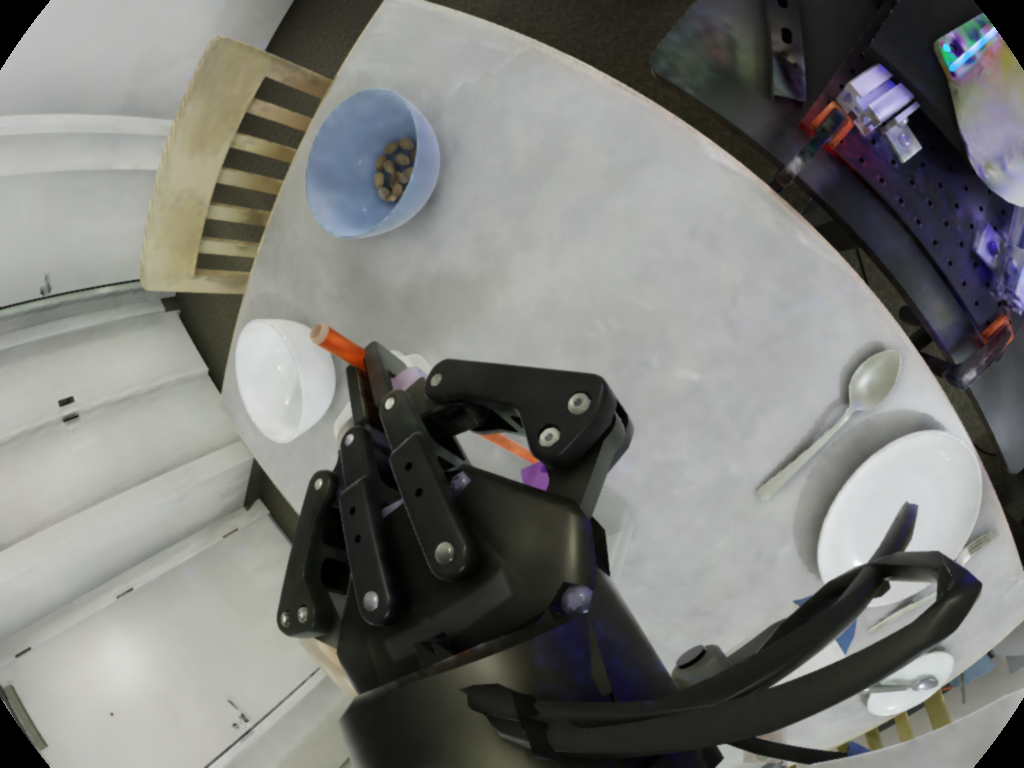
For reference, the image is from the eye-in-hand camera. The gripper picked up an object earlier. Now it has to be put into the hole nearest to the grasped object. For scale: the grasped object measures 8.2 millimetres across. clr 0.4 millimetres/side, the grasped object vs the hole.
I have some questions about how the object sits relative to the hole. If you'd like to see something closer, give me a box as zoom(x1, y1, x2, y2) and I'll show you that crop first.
zoom(480, 420, 580, 520)
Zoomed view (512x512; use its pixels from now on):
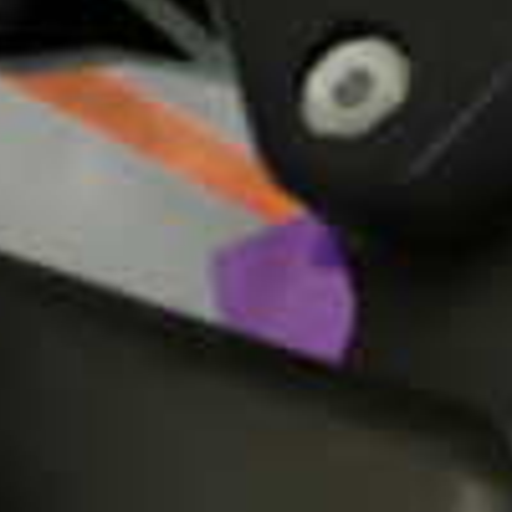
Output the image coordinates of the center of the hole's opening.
(335, 246)
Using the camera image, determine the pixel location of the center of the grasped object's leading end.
(278, 200)
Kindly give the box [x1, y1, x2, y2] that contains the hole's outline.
[311, 219, 359, 272]
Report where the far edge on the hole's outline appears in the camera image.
(316, 234)
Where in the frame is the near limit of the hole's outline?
(354, 257)
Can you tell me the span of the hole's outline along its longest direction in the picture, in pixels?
56
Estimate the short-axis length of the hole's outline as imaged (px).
44
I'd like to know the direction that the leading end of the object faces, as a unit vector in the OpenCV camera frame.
[0.39, 0.35, 0.85]
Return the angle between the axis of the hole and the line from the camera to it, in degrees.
37
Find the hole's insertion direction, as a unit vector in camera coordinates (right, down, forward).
[0.58, 0.45, 0.68]
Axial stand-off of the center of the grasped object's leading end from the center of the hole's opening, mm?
10.6 mm
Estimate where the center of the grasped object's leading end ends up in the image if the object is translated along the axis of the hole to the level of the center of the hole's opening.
(313, 220)
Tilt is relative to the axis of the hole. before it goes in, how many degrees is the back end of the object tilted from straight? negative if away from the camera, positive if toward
+16°
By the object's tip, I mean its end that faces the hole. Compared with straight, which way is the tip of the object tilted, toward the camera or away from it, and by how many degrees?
Away from the camera, 16°
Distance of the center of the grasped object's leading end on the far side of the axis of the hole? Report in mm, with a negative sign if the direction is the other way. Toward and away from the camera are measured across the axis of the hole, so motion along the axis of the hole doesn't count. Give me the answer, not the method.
6.4
